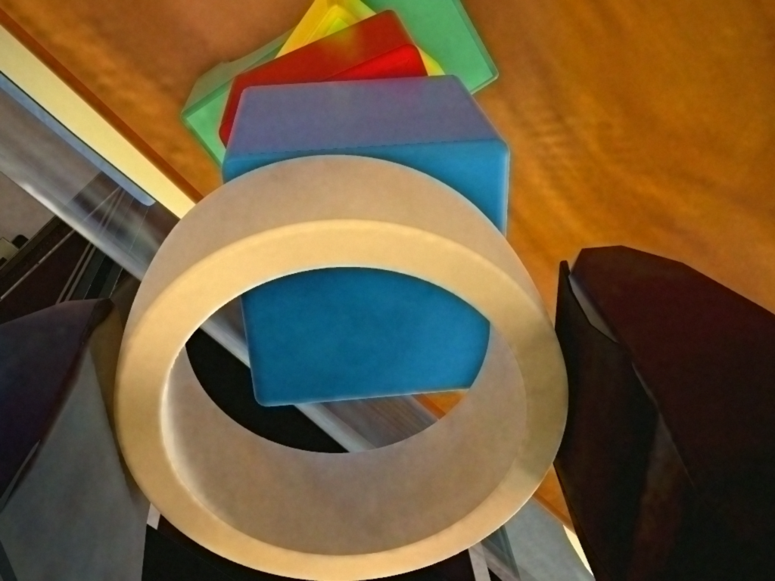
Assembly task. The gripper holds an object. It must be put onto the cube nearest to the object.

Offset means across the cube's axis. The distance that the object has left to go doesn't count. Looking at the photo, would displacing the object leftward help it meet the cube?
No

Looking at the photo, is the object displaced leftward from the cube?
Yes

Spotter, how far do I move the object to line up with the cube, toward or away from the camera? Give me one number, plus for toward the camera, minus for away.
+3.7 mm
